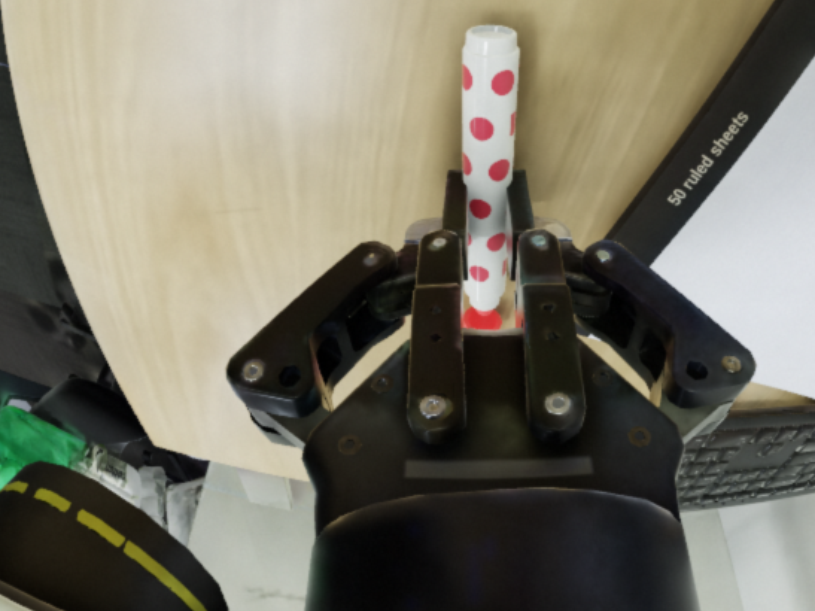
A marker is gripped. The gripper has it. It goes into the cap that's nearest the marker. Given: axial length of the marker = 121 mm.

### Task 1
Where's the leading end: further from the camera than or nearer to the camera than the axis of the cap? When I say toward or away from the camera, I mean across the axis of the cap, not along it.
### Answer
Nearer
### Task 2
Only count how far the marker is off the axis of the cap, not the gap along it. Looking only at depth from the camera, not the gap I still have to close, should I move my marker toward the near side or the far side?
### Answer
Toward the far side.
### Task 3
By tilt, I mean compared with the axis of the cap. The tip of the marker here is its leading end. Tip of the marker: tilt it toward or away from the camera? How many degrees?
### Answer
Toward, 2°
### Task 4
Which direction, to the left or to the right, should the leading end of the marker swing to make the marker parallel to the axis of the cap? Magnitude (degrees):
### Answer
9 degrees left
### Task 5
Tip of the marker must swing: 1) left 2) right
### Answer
1
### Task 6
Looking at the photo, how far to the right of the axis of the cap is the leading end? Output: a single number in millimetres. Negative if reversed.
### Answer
0
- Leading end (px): (484, 311)
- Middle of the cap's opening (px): (482, 319)
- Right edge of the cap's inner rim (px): (497, 323)
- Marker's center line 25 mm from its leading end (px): (485, 270)
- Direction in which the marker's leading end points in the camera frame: [-0.03, 0.75, 0.67]
